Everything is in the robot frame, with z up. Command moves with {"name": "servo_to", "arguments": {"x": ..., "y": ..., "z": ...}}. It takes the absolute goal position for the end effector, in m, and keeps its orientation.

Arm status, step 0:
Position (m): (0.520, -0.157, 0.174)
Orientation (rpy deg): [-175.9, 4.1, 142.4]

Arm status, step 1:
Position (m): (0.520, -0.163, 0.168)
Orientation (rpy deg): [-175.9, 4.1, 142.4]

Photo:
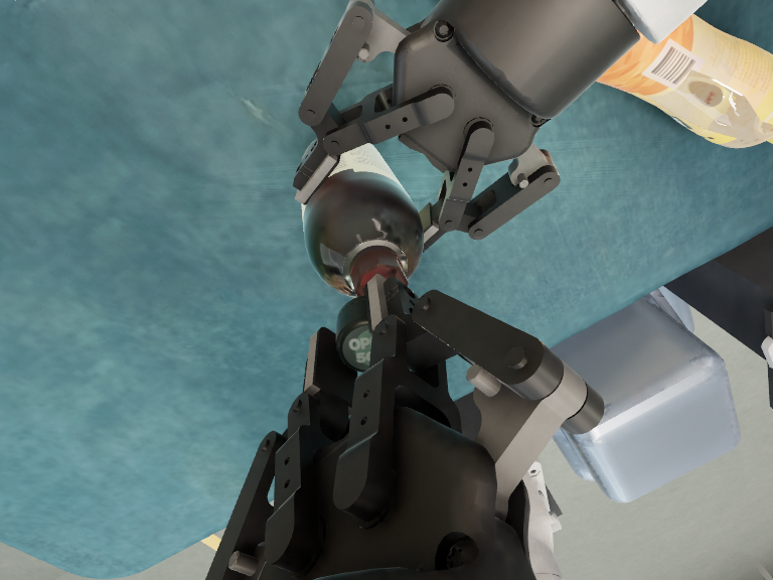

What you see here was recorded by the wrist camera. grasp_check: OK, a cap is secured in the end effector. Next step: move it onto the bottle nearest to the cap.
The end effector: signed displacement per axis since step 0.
(0.000, -0.006, -0.006)
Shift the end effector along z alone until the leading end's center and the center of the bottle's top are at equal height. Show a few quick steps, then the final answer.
Now at (0.520, -0.163, 0.168)
Move by (0.000, 0.000, -0.008)
x: 0.520 + 0.000 = 0.520
y: -0.163 + 0.000 = -0.163
z: 0.168 - 0.008 = 0.160
So: {"name": "servo_to", "arguments": {"x": 0.520, "y": -0.163, "z": 0.160}}
